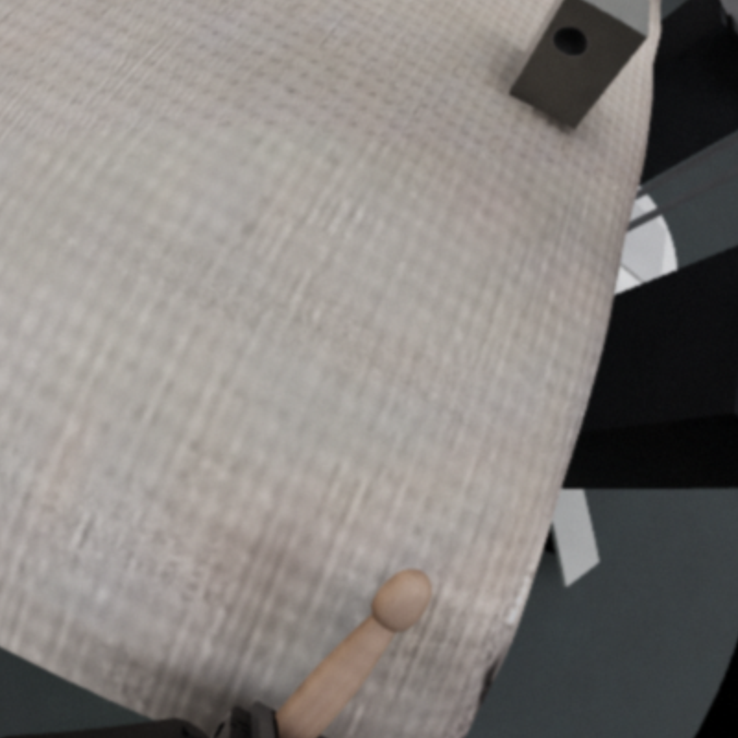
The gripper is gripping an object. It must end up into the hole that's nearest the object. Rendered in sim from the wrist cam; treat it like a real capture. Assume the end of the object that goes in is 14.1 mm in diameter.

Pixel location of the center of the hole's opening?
[570, 41]

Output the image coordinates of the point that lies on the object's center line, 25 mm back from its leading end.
[370, 639]

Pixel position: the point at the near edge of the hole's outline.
[573, 28]

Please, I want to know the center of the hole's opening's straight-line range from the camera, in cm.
27.5 cm

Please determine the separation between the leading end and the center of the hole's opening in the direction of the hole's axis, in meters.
0.2370

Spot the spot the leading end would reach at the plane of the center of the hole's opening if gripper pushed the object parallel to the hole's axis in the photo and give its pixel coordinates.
[582, 56]

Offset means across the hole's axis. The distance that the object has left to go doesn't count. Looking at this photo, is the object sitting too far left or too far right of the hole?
It's sitting too far right.

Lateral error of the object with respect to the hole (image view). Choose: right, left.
Right

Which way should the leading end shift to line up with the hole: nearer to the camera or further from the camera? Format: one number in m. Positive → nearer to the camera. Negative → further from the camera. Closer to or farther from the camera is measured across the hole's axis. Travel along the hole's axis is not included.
0.0067

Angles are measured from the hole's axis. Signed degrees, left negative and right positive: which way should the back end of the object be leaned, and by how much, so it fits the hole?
+17°

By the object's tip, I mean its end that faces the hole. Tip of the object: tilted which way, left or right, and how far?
17° to the right

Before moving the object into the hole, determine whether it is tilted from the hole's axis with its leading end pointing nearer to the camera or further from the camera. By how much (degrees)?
11 degrees nearer

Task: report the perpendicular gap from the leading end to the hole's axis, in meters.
0.0098
